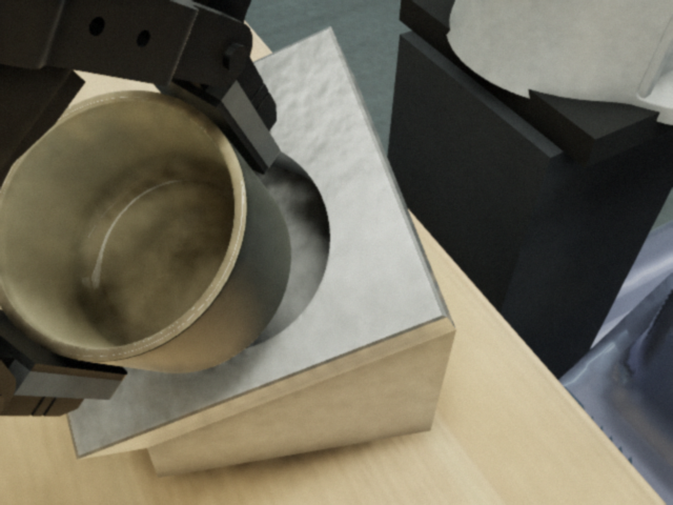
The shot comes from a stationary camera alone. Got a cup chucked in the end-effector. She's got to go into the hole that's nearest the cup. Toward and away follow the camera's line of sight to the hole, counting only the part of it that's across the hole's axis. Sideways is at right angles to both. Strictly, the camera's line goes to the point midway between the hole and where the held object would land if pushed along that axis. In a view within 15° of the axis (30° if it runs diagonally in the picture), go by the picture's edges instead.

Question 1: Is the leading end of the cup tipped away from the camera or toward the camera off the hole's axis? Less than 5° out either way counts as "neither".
neither
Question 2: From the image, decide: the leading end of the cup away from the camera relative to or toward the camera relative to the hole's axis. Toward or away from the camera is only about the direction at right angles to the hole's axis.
away
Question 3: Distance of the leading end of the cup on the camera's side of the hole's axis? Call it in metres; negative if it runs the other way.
-0.0014
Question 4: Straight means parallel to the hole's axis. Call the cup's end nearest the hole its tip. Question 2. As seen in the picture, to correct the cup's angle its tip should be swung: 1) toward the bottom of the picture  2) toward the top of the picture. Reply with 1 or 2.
2
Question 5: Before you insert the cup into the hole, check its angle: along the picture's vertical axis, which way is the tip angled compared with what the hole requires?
Down
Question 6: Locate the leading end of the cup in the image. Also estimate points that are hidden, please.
(186, 263)
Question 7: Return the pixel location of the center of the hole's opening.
(225, 243)
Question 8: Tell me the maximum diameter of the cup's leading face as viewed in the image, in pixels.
220 px
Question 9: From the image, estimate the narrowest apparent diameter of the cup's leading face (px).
198 px
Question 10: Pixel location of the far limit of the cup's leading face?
(99, 222)
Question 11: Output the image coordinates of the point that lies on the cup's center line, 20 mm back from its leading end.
(151, 242)
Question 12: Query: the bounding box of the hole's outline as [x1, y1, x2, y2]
[127, 141, 330, 351]
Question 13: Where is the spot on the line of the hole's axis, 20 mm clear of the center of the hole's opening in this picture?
(194, 226)
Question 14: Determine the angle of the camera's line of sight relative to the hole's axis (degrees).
25°
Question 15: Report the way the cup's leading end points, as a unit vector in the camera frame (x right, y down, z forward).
[0.19, 0.24, 0.95]
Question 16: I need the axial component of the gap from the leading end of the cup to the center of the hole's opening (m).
0.0131 m
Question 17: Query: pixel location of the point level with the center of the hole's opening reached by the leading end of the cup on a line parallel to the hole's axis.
(206, 271)
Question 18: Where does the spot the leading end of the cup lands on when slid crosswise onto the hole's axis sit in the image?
(206, 232)
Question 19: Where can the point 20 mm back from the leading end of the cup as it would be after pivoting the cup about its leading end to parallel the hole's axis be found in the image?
(148, 247)
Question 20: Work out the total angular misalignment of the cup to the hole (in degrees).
4°
